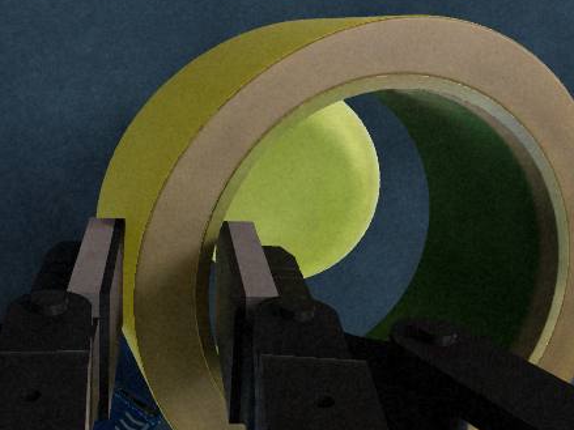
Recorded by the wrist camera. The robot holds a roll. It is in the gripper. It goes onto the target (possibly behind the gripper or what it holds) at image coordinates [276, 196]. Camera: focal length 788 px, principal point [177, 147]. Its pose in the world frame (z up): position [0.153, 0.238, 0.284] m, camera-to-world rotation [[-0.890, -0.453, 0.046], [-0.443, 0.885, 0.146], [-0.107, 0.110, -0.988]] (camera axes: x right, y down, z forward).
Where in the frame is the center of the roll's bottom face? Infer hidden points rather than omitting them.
[297, 220]

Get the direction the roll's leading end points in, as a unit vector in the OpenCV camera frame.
[-0.24, -0.14, 0.96]

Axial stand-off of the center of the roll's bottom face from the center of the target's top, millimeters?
Unclear when looking along the axis: probably 0 to 21 mm. A look from the side would settle it.

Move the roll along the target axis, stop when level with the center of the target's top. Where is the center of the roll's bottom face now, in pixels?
[294, 208]

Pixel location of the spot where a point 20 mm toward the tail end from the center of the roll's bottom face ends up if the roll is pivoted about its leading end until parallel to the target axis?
[301, 238]

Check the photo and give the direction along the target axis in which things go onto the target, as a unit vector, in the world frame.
[0.00, 0.00, -1.00]

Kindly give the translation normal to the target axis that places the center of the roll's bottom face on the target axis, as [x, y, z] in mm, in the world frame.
[6.2, -0.7, 0.0]

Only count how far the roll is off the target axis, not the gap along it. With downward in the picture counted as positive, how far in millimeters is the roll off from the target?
+3 mm

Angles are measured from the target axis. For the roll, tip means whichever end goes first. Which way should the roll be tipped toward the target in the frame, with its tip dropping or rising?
dropping

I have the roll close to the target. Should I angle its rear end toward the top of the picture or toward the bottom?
Top

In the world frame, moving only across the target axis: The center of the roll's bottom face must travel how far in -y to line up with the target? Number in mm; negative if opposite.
1

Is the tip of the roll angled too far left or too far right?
Too far left

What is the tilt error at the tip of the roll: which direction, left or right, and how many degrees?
Left, 20°
